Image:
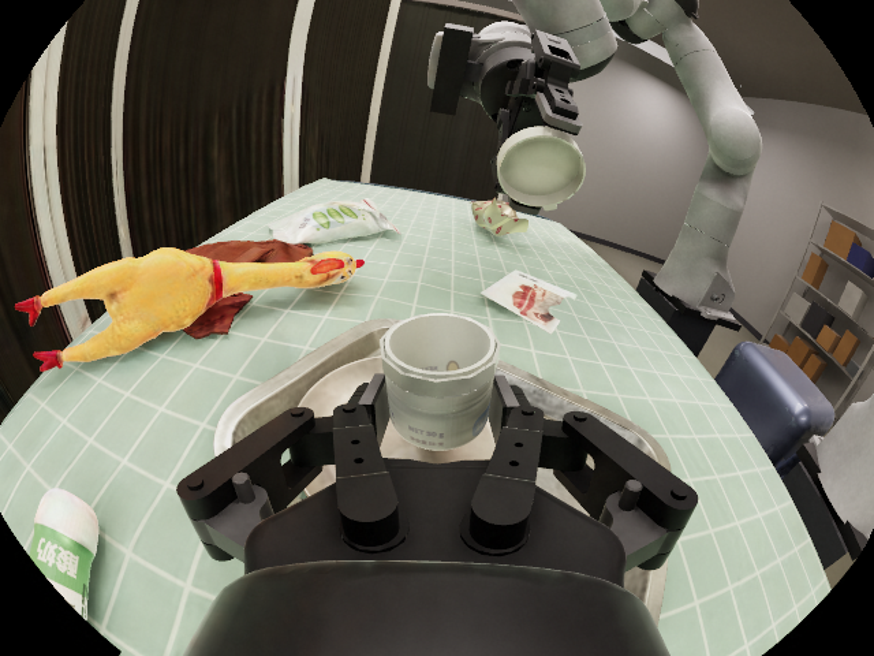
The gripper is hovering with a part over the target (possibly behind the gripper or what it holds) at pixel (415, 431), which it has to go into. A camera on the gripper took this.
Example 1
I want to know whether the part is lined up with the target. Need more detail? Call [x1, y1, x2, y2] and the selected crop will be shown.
[170, 186, 640, 656]
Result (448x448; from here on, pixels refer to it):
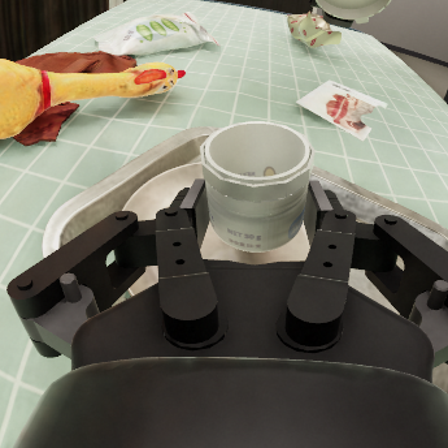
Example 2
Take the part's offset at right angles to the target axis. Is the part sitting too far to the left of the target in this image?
No
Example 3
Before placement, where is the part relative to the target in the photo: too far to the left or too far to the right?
It's too far to the right.
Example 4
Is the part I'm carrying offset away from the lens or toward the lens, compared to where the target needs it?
It's offset toward the lens.
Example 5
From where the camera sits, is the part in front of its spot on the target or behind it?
in front
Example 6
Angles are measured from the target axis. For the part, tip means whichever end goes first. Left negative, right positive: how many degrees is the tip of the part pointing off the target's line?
10°
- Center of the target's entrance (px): [234, 234]
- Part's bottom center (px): [256, 220]
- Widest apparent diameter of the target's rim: 228 px
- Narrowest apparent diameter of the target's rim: 178 px
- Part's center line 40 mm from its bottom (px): [257, 157]
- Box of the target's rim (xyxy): [117, 162, 343, 344]
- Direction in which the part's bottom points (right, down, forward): [0.00, 0.86, 0.52]
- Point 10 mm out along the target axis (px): [236, 223]
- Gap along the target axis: 22 mm
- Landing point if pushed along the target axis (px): [249, 245]
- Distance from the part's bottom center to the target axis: 12 mm
